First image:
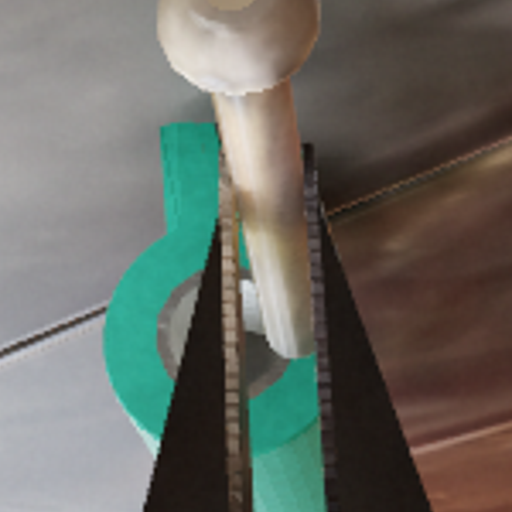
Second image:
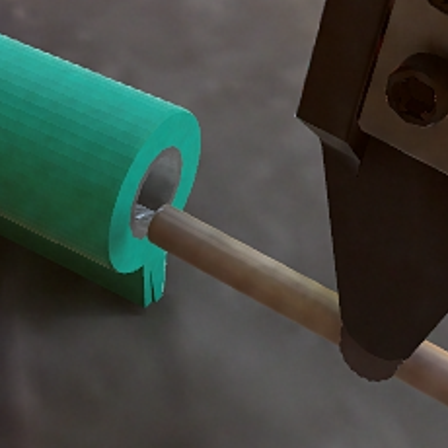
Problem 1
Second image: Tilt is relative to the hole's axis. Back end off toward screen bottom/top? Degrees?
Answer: Toward screen bottom, 3°
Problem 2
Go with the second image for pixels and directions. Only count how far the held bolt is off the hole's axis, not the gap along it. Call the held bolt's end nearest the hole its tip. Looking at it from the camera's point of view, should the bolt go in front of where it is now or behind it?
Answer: behind
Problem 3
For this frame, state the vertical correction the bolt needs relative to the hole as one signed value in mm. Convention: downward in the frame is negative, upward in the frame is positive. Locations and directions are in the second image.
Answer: +3.1 mm
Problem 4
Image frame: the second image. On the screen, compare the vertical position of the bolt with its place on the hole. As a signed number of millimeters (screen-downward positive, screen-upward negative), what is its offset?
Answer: +3.1 mm
